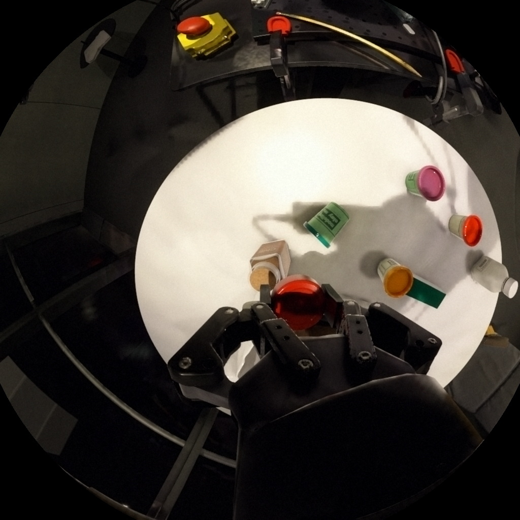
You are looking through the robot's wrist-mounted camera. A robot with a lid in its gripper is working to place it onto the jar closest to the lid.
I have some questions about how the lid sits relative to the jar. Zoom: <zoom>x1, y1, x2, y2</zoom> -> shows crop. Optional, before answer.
<zoom>210, 230, 380, 400</zoom>
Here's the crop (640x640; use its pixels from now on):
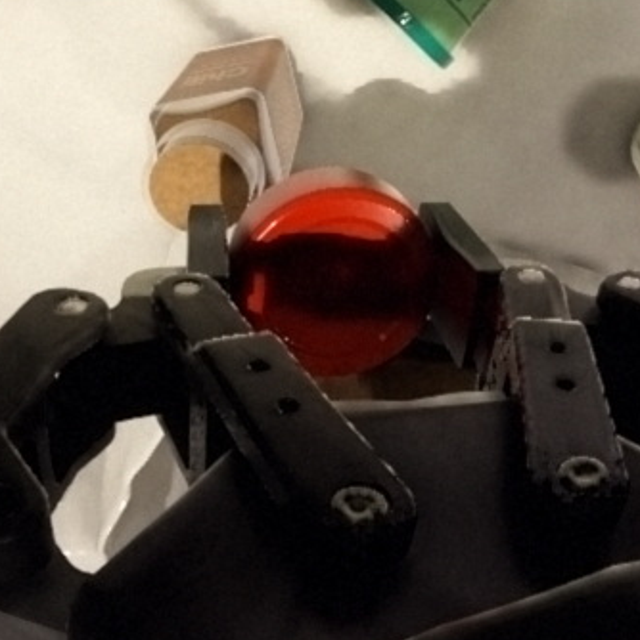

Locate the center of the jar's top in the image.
(198, 191)

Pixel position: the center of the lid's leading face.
(325, 261)

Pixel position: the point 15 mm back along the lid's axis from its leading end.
(338, 290)

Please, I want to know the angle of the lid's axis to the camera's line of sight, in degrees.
26°

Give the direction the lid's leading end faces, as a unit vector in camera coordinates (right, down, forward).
[0.00, -0.21, 0.98]

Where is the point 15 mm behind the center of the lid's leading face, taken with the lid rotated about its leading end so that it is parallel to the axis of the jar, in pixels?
(320, 299)

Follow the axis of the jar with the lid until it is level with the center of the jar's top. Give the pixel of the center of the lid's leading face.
(339, 149)

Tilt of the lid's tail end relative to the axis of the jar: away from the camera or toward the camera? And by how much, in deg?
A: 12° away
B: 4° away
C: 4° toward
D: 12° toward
D

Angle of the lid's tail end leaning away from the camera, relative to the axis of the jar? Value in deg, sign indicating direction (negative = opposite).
-12

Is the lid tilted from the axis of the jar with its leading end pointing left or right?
Left

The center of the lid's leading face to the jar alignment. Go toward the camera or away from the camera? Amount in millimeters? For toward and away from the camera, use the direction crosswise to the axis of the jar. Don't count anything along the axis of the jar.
Away, 28.1 mm

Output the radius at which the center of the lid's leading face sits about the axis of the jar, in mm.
46.6 mm

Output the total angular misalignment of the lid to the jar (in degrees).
16°
